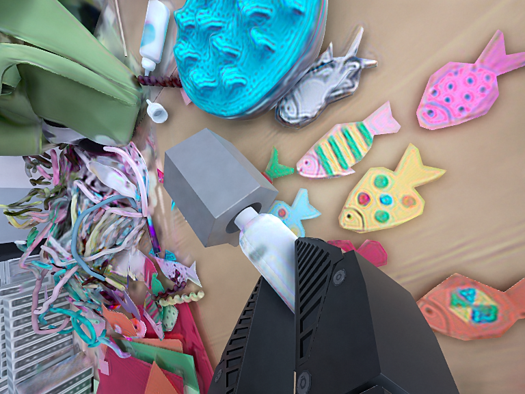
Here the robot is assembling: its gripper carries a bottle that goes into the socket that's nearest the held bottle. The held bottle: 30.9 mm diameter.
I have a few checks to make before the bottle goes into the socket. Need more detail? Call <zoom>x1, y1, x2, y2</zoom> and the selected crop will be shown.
<zoom>190, 160, 310, 280</zoom>
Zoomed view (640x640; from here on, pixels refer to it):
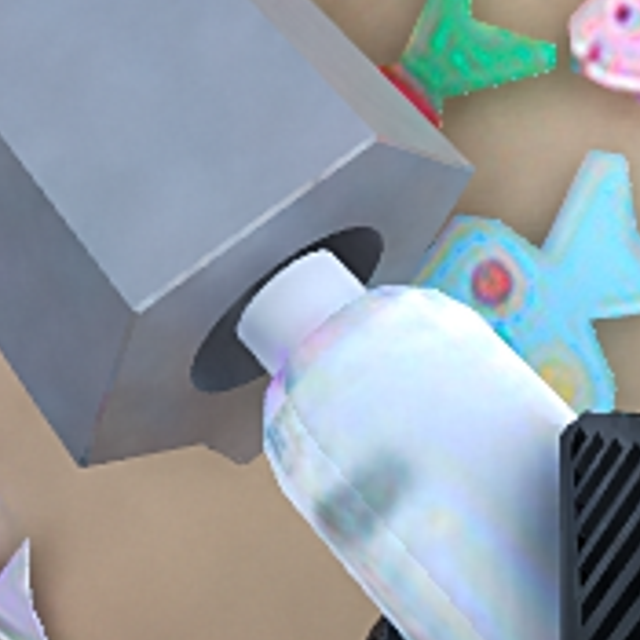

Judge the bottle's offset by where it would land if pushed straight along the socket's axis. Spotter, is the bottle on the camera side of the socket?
Yes

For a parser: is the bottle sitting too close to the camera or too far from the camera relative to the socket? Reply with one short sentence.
It is too close to the camera.

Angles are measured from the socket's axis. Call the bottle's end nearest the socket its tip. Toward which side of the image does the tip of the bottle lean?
Left

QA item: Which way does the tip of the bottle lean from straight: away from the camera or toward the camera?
The tip leans 2° toward the camera.

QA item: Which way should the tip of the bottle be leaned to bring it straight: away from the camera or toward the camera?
The tip should be leaned 2° away from the camera.
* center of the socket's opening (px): (290, 311)
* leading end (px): (286, 295)
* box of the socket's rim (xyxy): [190, 226, 382, 392]
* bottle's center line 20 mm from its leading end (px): (392, 413)
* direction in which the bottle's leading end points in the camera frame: [-0.66, -0.67, 0.33]
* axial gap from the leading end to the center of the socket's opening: 1.5 mm
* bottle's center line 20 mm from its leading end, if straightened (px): (387, 416)
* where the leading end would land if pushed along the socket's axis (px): (279, 286)
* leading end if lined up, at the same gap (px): (297, 320)
